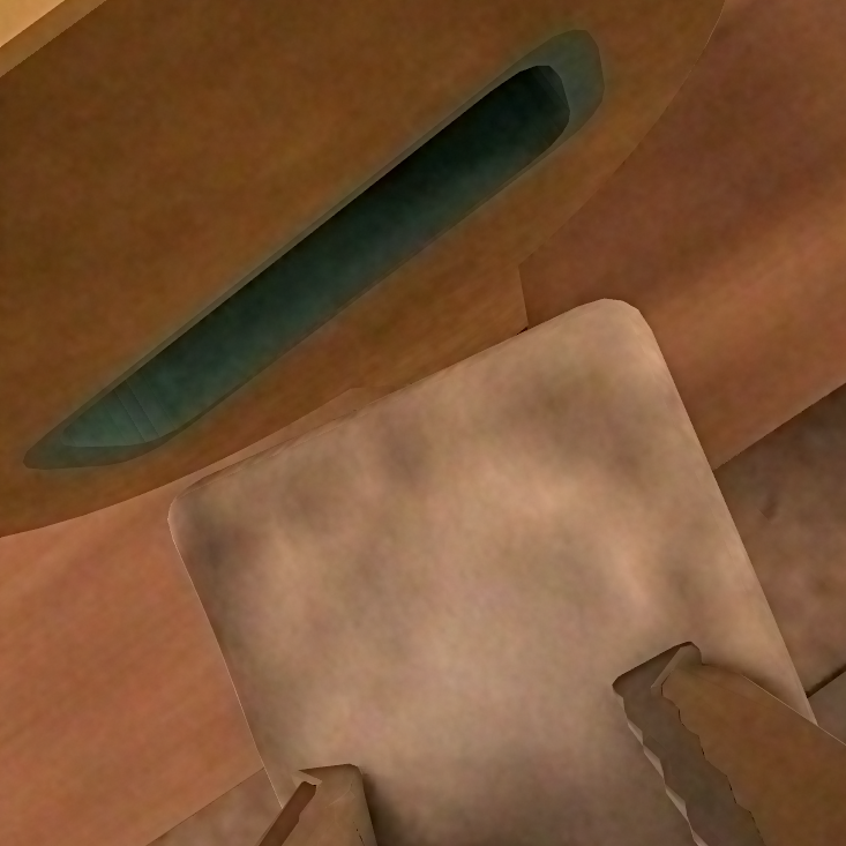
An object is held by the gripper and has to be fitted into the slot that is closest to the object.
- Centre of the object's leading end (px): x=392, y=395

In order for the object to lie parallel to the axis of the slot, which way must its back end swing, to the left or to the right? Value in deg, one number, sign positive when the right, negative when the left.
11

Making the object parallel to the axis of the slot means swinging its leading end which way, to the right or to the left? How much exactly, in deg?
Left, 11°

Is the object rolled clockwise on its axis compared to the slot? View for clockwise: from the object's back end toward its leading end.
No

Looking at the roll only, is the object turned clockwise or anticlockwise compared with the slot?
Anticlockwise

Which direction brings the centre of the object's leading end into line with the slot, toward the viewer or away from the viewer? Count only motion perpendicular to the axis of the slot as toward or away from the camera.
Toward

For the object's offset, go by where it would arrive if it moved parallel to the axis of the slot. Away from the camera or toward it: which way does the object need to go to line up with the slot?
toward
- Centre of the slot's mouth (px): x=320, y=279
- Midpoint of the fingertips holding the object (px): x=542, y=732
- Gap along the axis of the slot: 15.9 mm
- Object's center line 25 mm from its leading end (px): x=461, y=563

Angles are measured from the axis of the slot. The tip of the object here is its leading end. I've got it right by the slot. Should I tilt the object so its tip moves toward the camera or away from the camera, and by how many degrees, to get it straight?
Tip away from the camera, 4°

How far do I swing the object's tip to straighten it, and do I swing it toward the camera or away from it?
4°, away from the camera
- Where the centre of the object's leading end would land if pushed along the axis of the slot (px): x=331, y=303
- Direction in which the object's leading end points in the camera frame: [-0.38, -0.92, 0.09]
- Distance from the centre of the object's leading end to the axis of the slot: 10.8 mm
